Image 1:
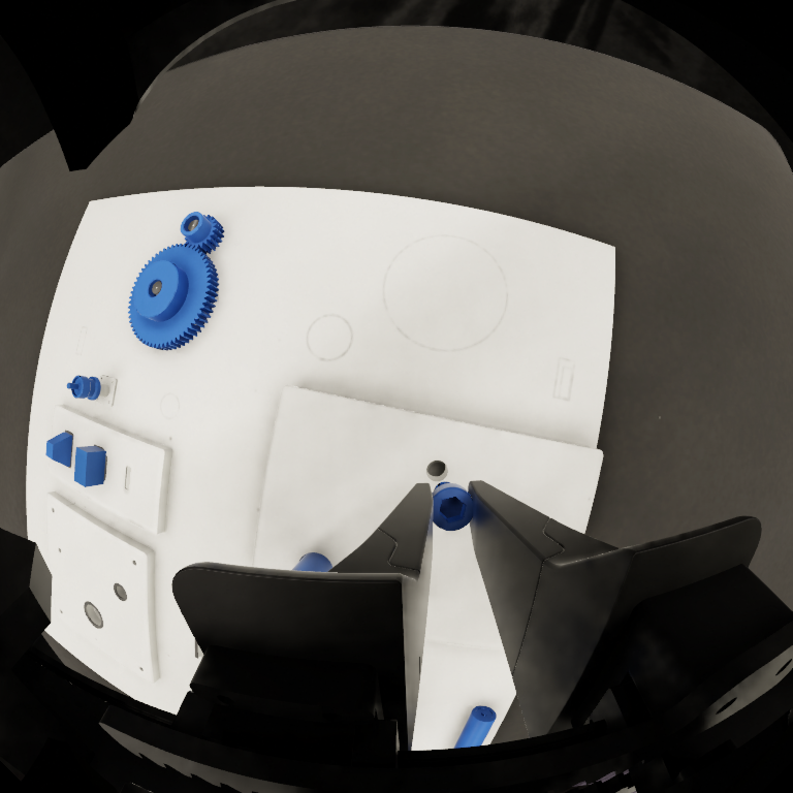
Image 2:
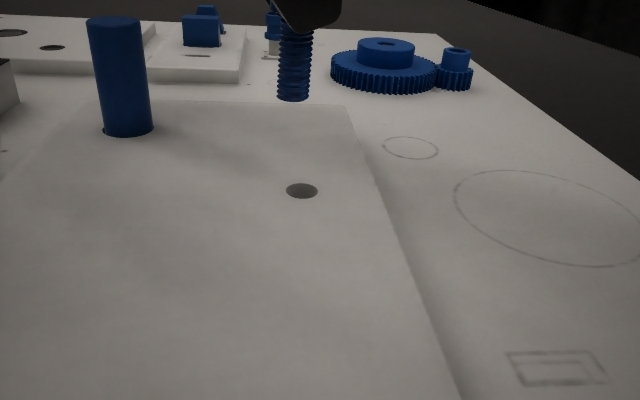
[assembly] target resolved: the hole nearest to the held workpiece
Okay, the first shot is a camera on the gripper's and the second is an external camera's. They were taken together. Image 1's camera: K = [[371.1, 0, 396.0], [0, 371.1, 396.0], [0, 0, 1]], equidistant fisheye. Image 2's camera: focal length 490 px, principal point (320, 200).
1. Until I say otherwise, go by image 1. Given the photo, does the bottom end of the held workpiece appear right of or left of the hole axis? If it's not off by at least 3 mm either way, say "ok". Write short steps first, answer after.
Leading end at (444, 492), hole at (437, 470)
Gap along the axis ≈ 28.2 mm
Pushed straight in, it lands at (440, 480)
Its miss has a component of 3.8 px right
Scale that way ≈ 2.34 px/mm
Offset = 3.8 / 2.34 = 1.6 mm
=> ok

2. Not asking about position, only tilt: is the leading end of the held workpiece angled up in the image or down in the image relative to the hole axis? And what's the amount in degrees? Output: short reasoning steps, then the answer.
Leading end at (444, 492)
20 mm back along its center line: (449, 503)
If it were straight, that would be at (448, 505)
The difference has a component of 1.6 px up in the image
At about 3.22 px/mm, that's 1.6 / 3.22 = 0.5 mm
Its tail end leans asin(0.5 / 20) = 1° that way, so its leading end points down in the image
=> Down, 1°

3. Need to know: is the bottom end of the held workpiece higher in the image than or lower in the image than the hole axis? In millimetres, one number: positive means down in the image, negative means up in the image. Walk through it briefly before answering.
Leading end at (444, 492), hole at (437, 470)
Gap along the axis ≈ 28.2 mm
Pushed straight in, it lands at (440, 480)
Its miss has a component of 9.5 px down in the image
Scale that way ≈ 2.3 px/mm
Offset = 9.5 / 2.3 = 4.1 mm
=> 4.1

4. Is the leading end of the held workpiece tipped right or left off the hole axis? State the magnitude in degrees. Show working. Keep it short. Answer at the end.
Leading end at (444, 492)
20 mm back along its center line: (449, 503)
If it were straight, that would be at (448, 505)
The difference has a component of 0.8 px right
At about 3.32 px/mm, that's 0.8 / 3.32 = 0.2 mm
Its tail end leans asin(0.2 / 20) = 1° that way, so its leading end points left
=> Left, 1°

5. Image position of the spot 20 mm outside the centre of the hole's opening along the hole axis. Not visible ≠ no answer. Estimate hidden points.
(439, 477)

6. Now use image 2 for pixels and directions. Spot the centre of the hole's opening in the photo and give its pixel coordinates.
(301, 190)

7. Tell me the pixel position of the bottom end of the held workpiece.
(292, 97)

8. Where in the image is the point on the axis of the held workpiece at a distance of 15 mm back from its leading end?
(296, 35)

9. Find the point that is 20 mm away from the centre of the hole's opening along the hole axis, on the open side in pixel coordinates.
(305, 124)

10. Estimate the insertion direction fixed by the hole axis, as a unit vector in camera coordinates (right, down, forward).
[-0.06, 0.86, 0.50]

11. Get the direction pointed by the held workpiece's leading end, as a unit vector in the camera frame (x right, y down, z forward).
[-0.09, 0.86, 0.50]

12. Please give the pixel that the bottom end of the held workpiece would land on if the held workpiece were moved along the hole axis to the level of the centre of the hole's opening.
(289, 194)

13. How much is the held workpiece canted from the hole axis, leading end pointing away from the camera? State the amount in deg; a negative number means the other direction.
0
